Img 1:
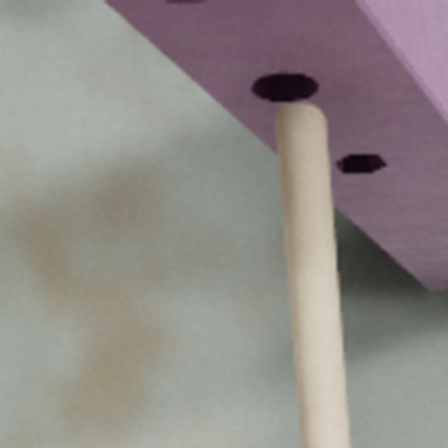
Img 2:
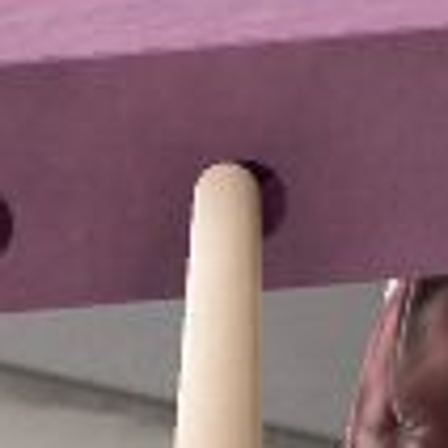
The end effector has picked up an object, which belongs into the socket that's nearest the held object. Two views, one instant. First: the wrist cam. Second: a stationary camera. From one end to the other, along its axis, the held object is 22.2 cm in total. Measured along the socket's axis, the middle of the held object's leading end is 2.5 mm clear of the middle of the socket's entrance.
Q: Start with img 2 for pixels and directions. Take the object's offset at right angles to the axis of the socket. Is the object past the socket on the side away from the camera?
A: No

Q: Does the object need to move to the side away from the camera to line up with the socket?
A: Yes

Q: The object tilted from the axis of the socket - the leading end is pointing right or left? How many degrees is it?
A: 1° right

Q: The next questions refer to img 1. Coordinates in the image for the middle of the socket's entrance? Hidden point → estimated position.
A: (285, 87)

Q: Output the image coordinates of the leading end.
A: (299, 111)

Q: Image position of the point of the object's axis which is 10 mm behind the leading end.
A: (312, 242)

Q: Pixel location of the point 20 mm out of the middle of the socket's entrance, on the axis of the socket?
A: (309, 344)

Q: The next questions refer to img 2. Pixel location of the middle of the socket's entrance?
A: (245, 202)

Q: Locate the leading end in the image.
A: (227, 192)

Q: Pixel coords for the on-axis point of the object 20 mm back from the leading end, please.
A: (225, 289)

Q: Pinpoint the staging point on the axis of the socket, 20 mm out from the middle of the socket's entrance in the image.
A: (250, 301)

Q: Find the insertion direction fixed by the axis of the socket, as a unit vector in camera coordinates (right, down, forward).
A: [-0.05, -0.39, 0.92]

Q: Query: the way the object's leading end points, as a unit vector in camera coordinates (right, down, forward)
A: [-0.04, -0.38, 0.92]

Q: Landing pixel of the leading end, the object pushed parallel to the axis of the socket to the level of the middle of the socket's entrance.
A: (227, 181)

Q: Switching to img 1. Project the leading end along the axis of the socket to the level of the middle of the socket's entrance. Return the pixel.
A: (296, 78)

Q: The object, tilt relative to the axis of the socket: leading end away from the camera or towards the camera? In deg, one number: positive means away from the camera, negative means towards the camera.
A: 1
